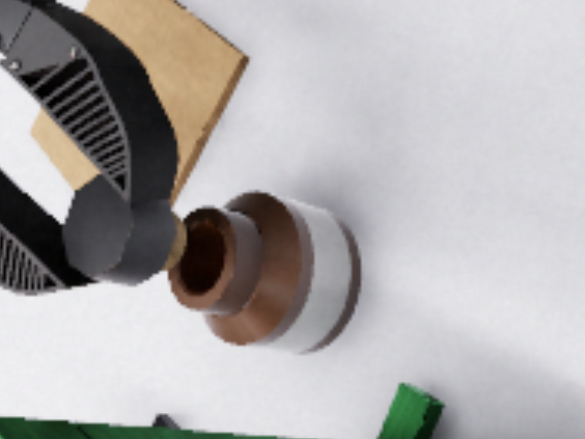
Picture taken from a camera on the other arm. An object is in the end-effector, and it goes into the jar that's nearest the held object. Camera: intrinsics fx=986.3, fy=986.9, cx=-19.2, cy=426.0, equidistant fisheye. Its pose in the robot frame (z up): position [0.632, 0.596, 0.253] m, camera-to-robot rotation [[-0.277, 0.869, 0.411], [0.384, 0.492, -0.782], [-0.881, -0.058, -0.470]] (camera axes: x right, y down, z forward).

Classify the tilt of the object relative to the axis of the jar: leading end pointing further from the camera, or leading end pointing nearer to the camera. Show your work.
Leading end at (164, 241)
20 mm back along its center line: (118, 230)
If it were straight, that would be at (112, 230)
The difference has a component of 4.8 px nearer to the camera
At about 1.87 px/mm, that's 4.8 / 1.87 = 2.6 mm
Its rear end leans asin(2.6 / 20) = 7° that way, so its leading end points further from the camera
Final answer: Further
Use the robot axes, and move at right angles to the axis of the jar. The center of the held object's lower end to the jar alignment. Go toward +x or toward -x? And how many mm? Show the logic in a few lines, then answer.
Move toward the bottom of the picture ≈ 2.8 mm, along [0.97, 0.24, 0.00]
Move further from the camera ≈ -1.9 mm, along [0.24, -0.97, 0.00]
x: 2.8 × 0.97 + -1.9 × 0.24 = 2.3 mm
Final answer: 2.3 mm +x
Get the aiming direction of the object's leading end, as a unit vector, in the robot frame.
[0.05, -0.12, -0.99]
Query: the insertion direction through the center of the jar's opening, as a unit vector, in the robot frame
[0.00, 0.00, -1.00]
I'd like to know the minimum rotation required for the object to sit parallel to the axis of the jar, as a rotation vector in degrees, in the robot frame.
[7, 3, 0]
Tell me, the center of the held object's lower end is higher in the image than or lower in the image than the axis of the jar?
Higher
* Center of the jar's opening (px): (199, 257)
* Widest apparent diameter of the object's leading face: 64 px
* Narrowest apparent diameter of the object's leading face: 45 px
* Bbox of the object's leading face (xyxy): [142, 210, 188, 273]
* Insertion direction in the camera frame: [0.88, 0.06, 0.47]
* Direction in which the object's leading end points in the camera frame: [0.81, 0.05, 0.58]
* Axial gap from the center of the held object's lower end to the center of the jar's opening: 13.7 mm
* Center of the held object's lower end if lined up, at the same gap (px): (166, 251)
